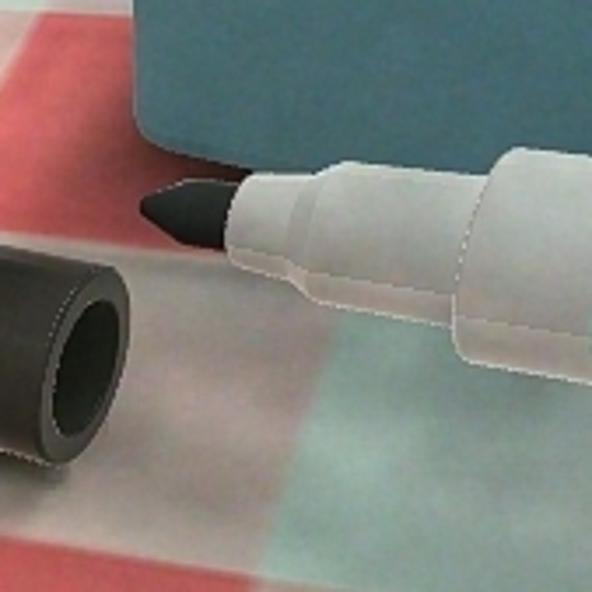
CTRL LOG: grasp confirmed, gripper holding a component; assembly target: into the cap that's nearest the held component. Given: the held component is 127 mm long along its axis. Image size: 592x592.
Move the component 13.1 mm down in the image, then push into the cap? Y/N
No. Tilt the component's back end 3 degrees down in the image, pivoting on its leading end. Then make that move, and push it straight in.
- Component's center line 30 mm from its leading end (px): (542, 263)
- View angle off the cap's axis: 68 degrees
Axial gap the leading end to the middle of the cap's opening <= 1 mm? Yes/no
Yes
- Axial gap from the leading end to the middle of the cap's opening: 0.6 mm
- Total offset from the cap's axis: 13.1 mm
